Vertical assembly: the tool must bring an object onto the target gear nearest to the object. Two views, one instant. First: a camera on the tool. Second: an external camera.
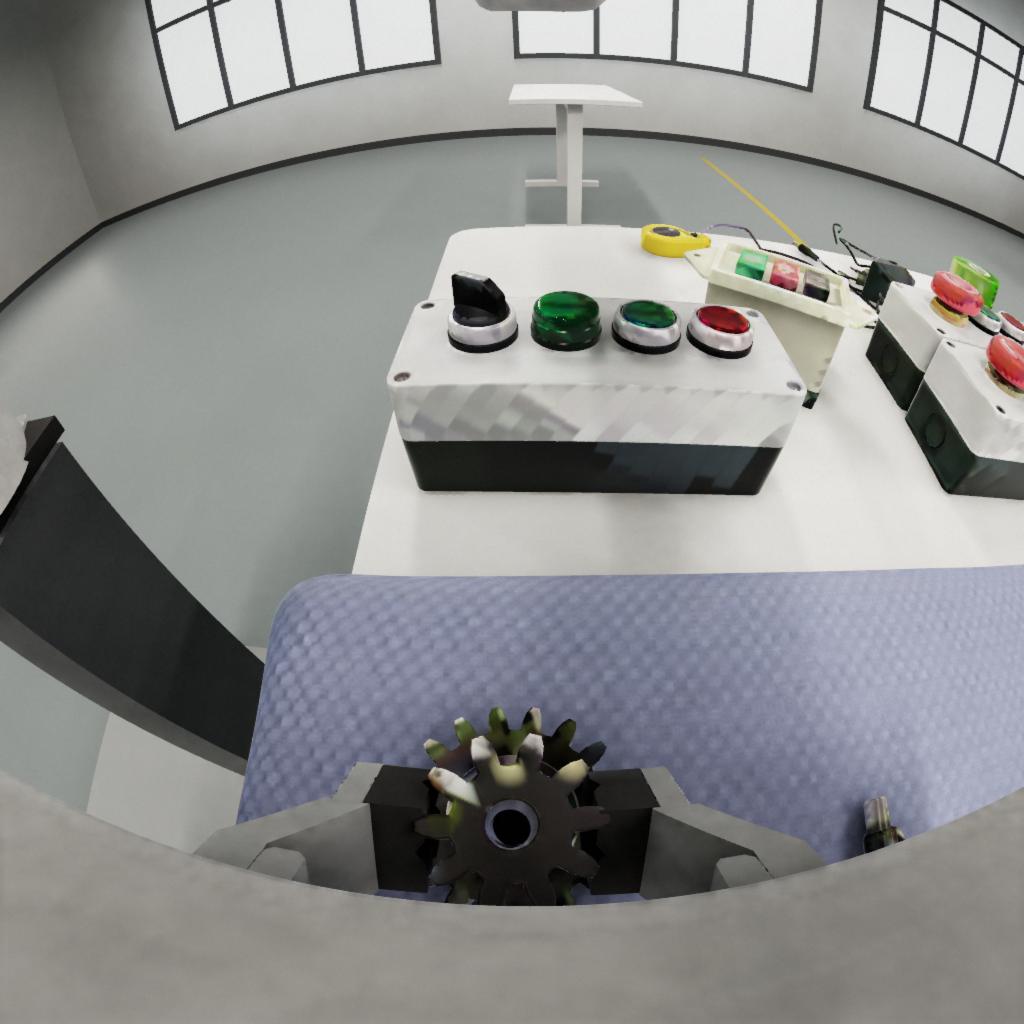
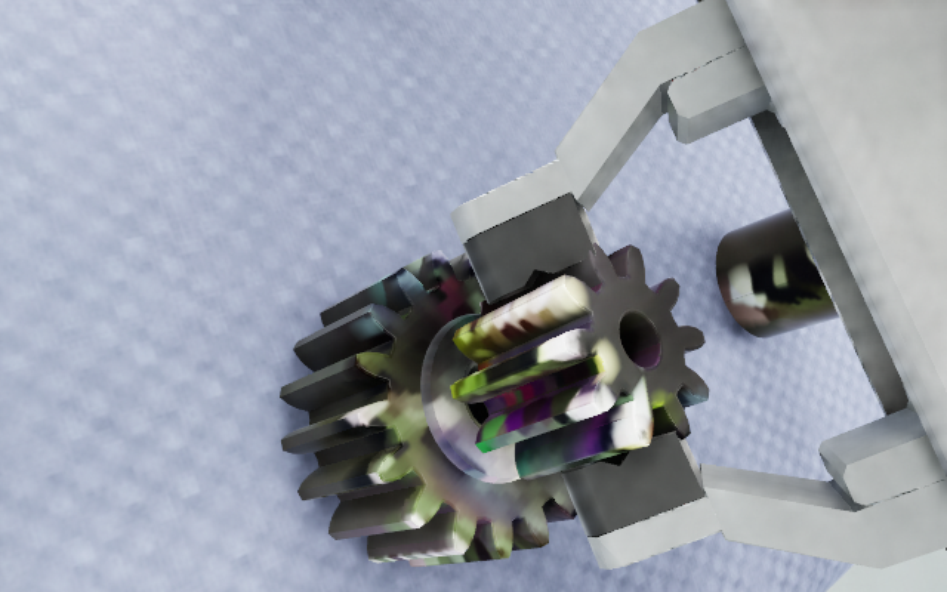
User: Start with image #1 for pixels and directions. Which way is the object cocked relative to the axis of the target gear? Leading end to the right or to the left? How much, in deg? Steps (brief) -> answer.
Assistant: Leading end at (509, 828)
20 mm back along its center line: (510, 825)
If it were straight, that would be at (503, 822)
The difference has a component of 7.0 px to the right
At about 6.35 px/mm, that's 7.0 / 6.35 = 1.1 mm
Its back end leans asin(1.1 / 20) = 3° that way, so its leading end points to the left
Answer: 3° left
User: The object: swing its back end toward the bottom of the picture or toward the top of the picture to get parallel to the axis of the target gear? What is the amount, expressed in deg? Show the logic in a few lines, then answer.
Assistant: Leading end at (509, 828)
20 mm back along its center line: (510, 825)
If it were straight, that would be at (503, 822)
The difference has a component of 3.3 px toward the bottom of the picture
At about 5.96 px/mm, that's 3.3 / 5.96 = 0.6 mm
Its back end leans asin(0.6 / 20) = 2° that way, so its leading end points toward the top of the picture
Answer: 2° up
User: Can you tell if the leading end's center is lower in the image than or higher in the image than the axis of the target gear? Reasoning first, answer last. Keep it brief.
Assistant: Leading end at (509, 828), target gear at (512, 816)
Gap along the axis ≈ 3.2 mm
Pushed straight on, it lands at (510, 829)
Its miss has a component of 12.7 px toward the bottom of the picture
Scale that way ≈ 4.69 px/mm
Offset = 12.7 / 4.69 = 2.7 mm
Answer: lower
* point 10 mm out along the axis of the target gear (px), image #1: (509, 812)
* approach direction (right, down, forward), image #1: [0.04, 0.62, 0.78]
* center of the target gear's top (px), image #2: (498, 394)
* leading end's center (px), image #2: (523, 386)
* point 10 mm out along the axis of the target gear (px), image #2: (540, 381)
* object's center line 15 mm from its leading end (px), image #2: (590, 360)
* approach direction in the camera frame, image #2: [-0.61, 0.27, 0.74]
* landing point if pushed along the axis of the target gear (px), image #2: (510, 390)
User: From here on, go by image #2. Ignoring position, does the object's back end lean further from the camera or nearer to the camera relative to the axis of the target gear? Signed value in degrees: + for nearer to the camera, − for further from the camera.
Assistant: -1
